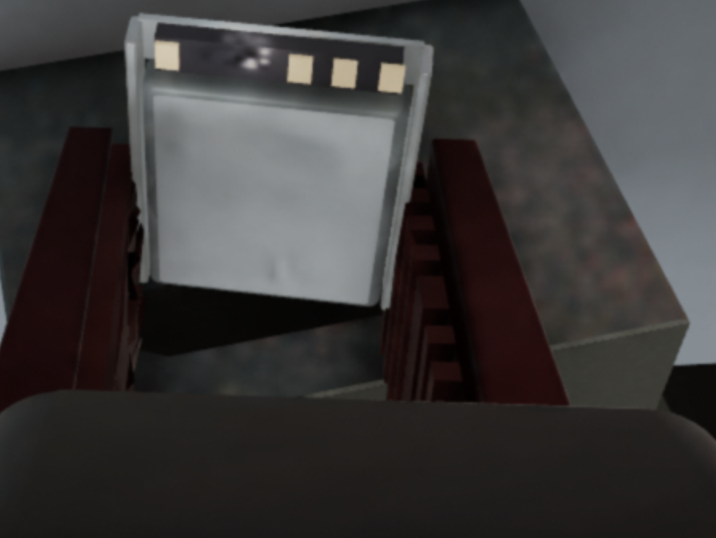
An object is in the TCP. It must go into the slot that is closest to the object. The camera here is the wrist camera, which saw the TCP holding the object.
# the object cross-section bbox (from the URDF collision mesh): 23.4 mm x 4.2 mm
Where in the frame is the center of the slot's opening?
(267, 301)
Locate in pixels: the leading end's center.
(264, 286)
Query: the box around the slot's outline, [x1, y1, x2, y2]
[122, 243, 415, 362]
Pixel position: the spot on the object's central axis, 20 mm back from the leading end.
(273, 140)
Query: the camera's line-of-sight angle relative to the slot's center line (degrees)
36
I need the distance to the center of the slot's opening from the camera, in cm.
14.1 cm
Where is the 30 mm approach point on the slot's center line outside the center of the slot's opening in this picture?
(269, 86)
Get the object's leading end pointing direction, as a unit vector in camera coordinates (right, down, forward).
[-0.01, 0.65, 0.76]
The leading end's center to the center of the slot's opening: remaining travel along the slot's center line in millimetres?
7.5 mm
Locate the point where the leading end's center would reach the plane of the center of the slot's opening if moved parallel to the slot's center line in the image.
(264, 333)
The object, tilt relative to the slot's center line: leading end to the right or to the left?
left
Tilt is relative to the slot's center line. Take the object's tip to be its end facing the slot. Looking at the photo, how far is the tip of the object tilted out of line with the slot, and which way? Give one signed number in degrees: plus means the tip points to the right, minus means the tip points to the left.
-2°
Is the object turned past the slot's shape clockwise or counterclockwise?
clockwise
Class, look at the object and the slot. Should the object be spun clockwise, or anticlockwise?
anticlockwise
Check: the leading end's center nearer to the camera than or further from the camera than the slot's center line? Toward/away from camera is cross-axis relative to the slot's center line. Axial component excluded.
nearer
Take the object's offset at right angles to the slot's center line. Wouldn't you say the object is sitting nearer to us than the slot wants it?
Yes
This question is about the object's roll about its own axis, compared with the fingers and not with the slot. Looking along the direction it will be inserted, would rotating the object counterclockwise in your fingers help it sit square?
Yes
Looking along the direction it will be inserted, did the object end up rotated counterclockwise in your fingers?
No
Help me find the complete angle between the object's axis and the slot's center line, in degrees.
2
